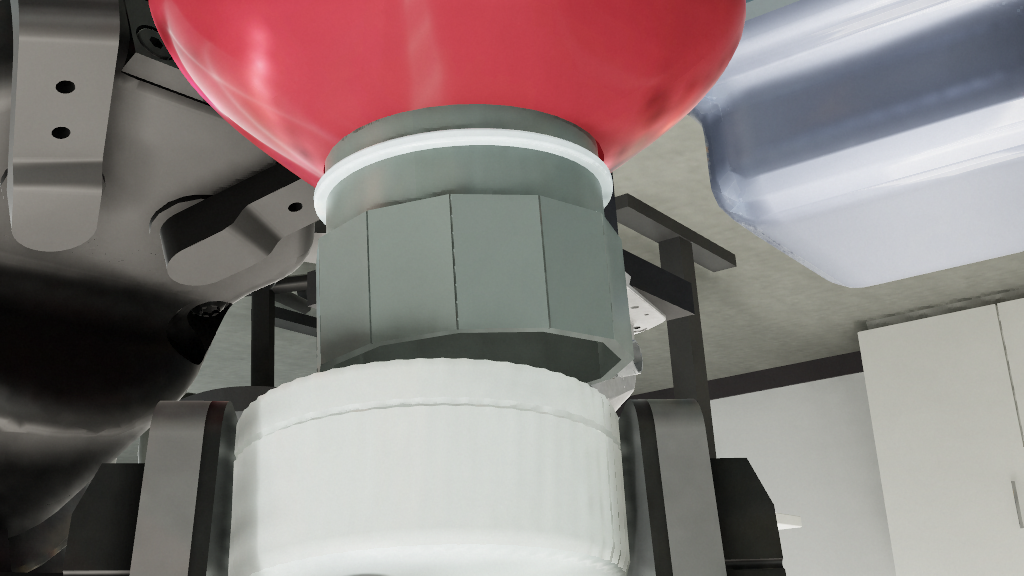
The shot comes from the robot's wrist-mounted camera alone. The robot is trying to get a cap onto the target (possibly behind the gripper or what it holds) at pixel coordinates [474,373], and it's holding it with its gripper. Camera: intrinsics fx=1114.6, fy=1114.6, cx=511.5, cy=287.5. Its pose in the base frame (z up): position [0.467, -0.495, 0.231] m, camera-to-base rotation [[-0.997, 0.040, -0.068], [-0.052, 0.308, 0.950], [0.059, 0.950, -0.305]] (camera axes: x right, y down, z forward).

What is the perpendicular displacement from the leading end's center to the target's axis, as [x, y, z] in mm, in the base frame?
[-5.2, 0.5, 0.0]
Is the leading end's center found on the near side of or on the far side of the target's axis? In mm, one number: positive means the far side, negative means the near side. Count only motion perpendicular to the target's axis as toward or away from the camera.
-1
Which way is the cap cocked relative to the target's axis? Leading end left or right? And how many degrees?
Right, 0.8°
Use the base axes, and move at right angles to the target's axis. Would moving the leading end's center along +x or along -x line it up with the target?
-x
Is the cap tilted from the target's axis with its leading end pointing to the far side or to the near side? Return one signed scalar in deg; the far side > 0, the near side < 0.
7.9
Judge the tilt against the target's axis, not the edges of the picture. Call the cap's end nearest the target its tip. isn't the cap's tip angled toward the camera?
no
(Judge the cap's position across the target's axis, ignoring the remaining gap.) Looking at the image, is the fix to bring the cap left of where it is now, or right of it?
The fix is to bring it right.
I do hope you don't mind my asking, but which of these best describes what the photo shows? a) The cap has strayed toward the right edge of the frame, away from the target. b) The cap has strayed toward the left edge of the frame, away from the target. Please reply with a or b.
b
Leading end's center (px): [429, 428]
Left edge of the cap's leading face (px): [238, 435]
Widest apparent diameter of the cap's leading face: 381 px
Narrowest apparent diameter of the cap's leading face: 125 px
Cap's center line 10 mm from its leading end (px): [431, 519]
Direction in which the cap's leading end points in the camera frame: [-0.05, -0.90, 0.43]
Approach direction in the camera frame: [-0.06, -0.95, 0.31]
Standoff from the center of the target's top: 6 mm
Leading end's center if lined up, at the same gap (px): [477, 426]
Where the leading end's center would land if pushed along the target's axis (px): [427, 374]
